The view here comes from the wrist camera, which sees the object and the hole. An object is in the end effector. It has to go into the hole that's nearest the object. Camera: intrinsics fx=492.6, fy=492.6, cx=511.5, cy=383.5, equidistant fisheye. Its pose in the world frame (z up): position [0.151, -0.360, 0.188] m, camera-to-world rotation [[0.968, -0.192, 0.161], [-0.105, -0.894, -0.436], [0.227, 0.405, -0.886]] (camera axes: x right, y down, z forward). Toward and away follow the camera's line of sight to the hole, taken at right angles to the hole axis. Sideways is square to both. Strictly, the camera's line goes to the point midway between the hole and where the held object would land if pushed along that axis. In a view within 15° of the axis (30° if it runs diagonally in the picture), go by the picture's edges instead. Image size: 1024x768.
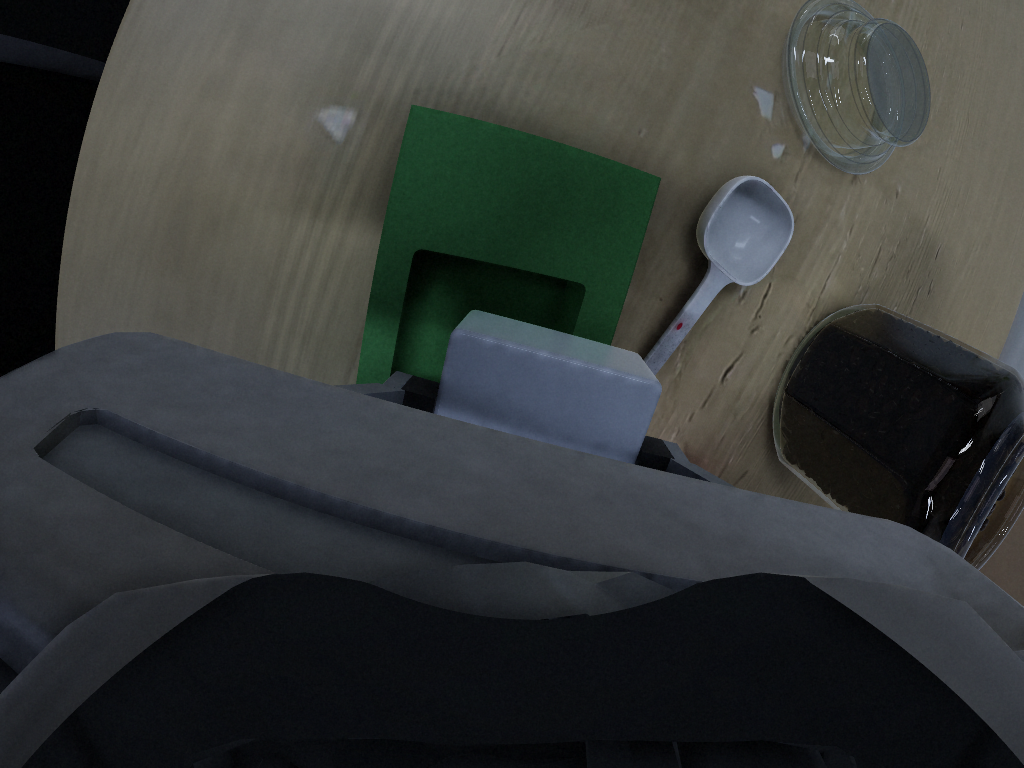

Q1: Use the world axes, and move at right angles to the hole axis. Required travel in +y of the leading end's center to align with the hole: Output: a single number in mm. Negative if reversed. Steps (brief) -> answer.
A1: Move right ≈ -4.5 mm, along [0.94, 0.34, 0.00]
Move away from the camera ≈ -21.5 mm, along [0.34, -0.94, 0.00]
y: -4.5 × 0.34 + -21.5 × -0.94 = 18.7 mm
Answer: 18.7

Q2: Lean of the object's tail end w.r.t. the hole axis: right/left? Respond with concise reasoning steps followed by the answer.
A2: Leading end at (534, 412)
10 mm back along its center line: (533, 424)
If it were straight, that would be at (542, 427)
The difference has a component of 7.0 px left
At about 3.31 px/mm, that's 7.0 / 3.31 = 2.1 mm
Its tail end leans asin(2.1 / 10) = 12° that way, so its leading end points right
Answer: Left

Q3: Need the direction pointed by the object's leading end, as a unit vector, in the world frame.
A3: [0.27, -0.14, -0.95]

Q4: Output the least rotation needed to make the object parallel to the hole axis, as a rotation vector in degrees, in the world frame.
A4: [8, 16, 0]

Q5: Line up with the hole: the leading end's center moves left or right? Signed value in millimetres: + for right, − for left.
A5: -4.5

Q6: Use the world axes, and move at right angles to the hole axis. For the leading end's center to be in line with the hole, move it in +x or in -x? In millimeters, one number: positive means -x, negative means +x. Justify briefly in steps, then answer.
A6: Move right ≈ -4.5 mm, along [0.94, 0.34, 0.00]
Move away from the camera ≈ -21.5 mm, along [0.34, -0.94, 0.00]
x: -4.5 × 0.94 + -21.5 × 0.34 = -11.5 mm
Answer: 11.5

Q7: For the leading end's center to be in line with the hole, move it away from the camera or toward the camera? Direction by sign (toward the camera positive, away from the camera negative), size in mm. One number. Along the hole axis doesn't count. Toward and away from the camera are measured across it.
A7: 21.5

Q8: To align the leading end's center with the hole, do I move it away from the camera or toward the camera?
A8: Toward

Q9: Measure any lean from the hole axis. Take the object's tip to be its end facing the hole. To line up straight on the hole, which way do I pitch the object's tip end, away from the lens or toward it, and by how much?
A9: Toward the lens, 13°

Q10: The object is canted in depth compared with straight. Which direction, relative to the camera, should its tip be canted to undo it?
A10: Toward the camera
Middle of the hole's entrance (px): (483, 350)
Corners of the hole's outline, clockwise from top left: (414, 247), (587, 284), (541, 436), (383, 417)
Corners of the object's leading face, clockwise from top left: (469, 307), (643, 354), (589, 503), (434, 464)
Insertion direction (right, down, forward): [-0.23, -0.41, 0.89]
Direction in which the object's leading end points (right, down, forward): [0.06, -0.32, 0.95]
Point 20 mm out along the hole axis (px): (496, 374)
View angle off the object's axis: 22°
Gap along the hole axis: 13.4 mm
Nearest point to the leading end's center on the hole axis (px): (491, 366)
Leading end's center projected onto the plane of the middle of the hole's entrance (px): (523, 394)
